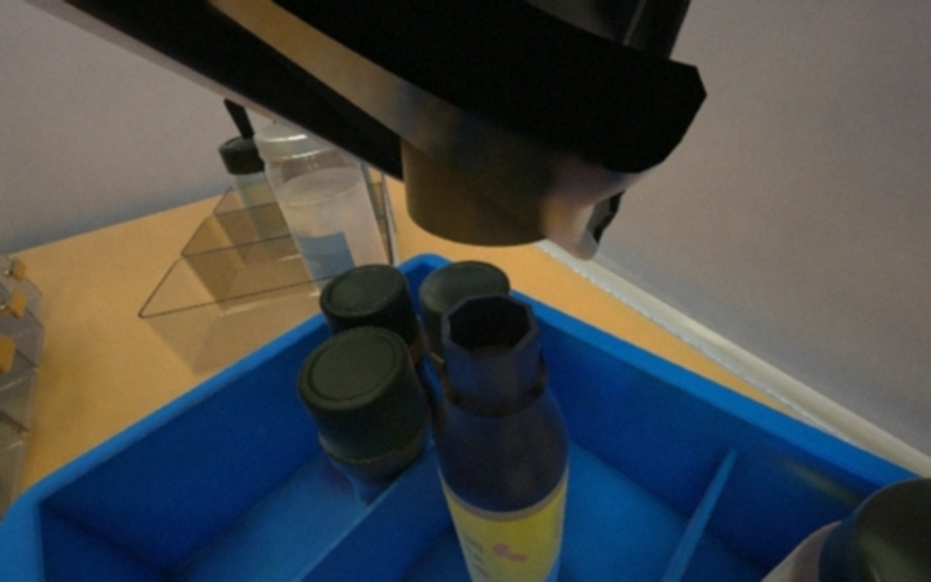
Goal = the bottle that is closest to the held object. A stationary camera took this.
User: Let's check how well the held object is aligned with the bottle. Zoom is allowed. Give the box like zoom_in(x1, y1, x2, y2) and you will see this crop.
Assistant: zoom_in(290, 40, 660, 410)
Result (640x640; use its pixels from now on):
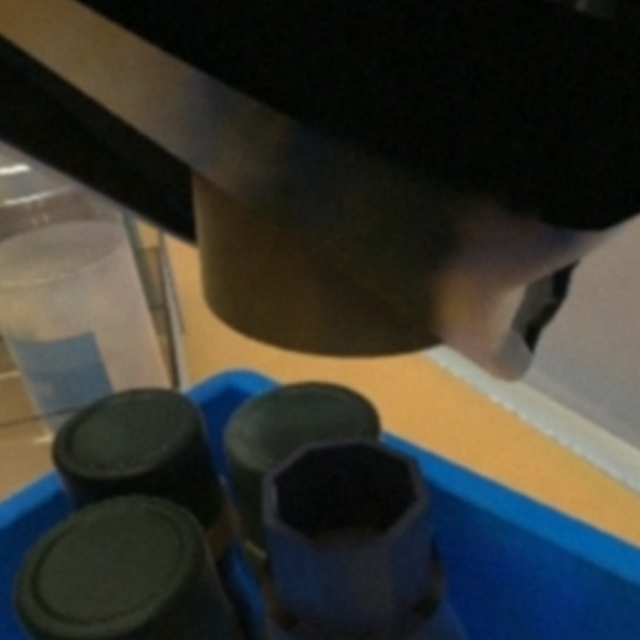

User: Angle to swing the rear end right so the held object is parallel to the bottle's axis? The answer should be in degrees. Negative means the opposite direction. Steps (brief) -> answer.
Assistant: Lower end at [345, 288]
10 mm back along its center line: [350, 180]
If it were straight, that would be at [336, 181]
The difference has a component of 14.3 px right
At about 11.64 px/mm, that's 14.3 / 11.64 = 1.2 mm
Its rear end leans asin(1.2 / 10) = 7° that way, so its lower end points left
Final answer: -7

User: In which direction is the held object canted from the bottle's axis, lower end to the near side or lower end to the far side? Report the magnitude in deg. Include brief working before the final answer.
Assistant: Lower end at [345, 288]
10 mm back along its center line: [350, 180]
If it were straight, that would be at [336, 181]
The difference has a component of 0.4 px to the far side
At about 3.69 px/mm, that's 0.4 / 3.69 = 0.1 mm
Its rear end leans asin(0.1 / 10) = 1° that way, so its lower end points to the near side
Final answer: near side, 1°

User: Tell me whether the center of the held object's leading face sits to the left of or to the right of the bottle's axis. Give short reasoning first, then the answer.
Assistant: Lower end at [345, 288], bottle at [342, 489]
Gap along the axis ≈ 27.0 mm
Pushed straight on, it lands at [362, 495]
Its miss has a component of 18.7 px right
Scale that way ≈ 8.3 px/mm
Offset = 18.7 / 8.3 = 2.3 mm
Final answer: right

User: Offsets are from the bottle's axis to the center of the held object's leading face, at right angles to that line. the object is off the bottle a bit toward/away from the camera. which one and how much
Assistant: toward, 1.4 mm

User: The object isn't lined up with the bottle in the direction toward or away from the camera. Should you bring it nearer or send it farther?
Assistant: Farther
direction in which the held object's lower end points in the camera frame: [-0.01, 0.80, 0.60]
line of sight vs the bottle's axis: 47°
